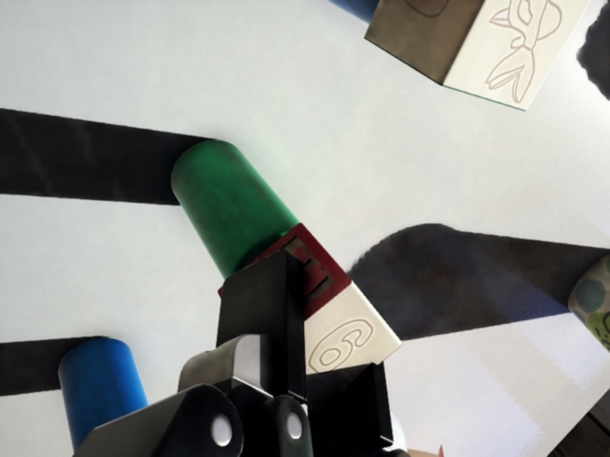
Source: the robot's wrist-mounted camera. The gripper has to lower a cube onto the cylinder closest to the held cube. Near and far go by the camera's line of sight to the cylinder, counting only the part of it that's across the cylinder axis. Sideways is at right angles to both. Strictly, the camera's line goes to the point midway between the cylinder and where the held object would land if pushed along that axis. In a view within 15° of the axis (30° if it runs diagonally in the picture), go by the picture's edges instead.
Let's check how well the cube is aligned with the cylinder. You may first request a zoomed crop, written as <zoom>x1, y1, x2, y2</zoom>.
<zoom>170, 180, 380, 390</zoom>
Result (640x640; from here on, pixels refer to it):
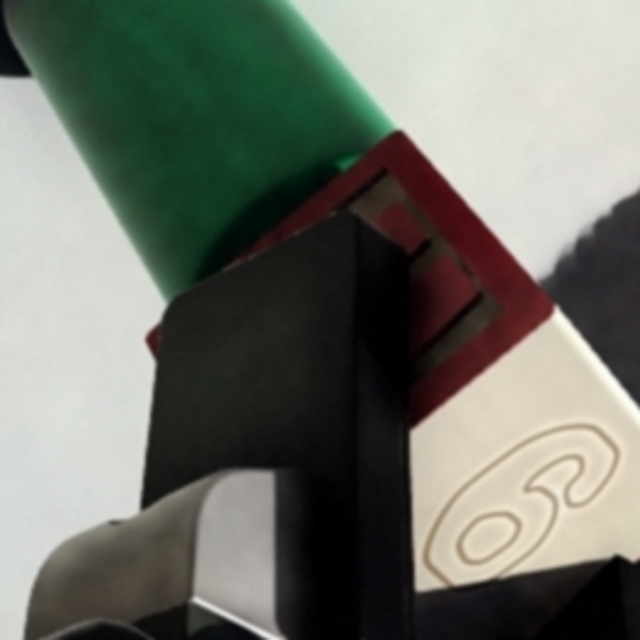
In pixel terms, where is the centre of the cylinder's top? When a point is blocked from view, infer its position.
(328, 278)
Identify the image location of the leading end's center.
(357, 320)
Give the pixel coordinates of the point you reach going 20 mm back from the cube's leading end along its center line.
(445, 450)
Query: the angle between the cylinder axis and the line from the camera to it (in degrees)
47.5
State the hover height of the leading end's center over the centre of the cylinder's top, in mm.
6.2
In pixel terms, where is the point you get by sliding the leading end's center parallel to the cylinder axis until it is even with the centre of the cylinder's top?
(330, 281)
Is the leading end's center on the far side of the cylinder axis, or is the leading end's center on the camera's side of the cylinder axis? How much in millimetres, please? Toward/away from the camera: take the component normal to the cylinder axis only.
0.5 mm to the far side
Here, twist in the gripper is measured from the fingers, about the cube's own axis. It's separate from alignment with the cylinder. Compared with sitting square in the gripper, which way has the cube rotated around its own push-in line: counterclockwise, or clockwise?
It has rotated clockwise, by 9.6 degrees.
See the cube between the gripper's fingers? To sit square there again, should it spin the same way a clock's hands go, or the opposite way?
It should spin the opposite way to a clock's hands, by 9.6°.
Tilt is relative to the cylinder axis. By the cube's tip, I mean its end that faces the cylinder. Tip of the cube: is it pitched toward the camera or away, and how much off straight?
Away, 7.3°
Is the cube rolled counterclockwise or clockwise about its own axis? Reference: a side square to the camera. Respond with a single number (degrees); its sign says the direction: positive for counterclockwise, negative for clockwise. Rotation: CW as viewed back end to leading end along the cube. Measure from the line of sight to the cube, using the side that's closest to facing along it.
6.9
